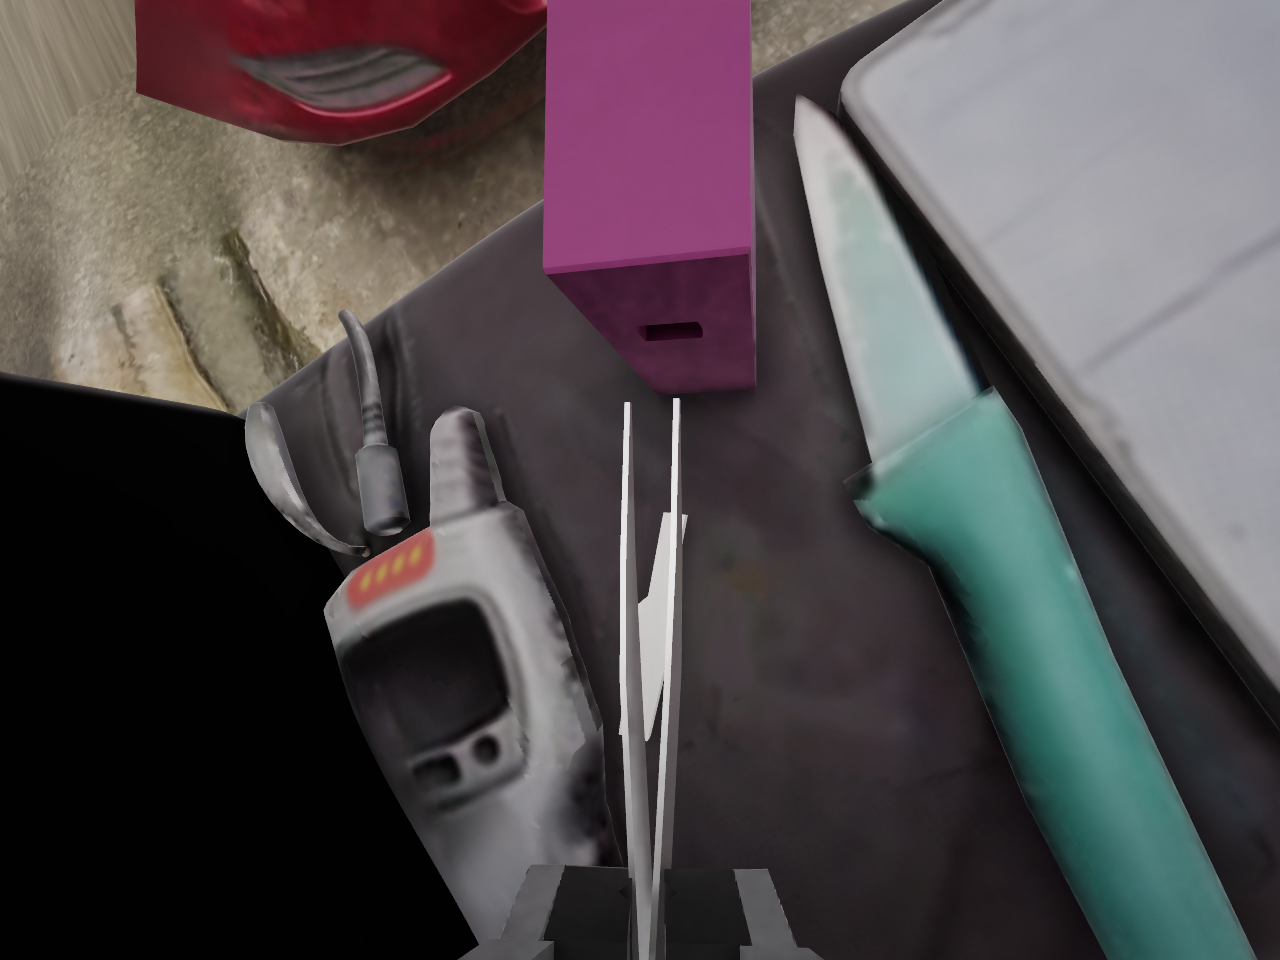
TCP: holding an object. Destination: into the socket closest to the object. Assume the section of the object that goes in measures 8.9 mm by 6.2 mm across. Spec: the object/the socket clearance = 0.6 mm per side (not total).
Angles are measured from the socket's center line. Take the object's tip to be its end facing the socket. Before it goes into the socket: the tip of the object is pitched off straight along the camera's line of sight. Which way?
Away from the lens
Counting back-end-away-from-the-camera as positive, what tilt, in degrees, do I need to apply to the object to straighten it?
6 degrees
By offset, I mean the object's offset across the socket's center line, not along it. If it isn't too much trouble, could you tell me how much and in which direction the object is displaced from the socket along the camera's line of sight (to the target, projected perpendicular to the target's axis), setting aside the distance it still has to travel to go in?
1.9 mm away from the camera
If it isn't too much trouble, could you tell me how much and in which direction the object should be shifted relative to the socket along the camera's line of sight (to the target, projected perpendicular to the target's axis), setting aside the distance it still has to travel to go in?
1.9 mm toward the camera
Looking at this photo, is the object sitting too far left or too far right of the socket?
It's sitting too far left.
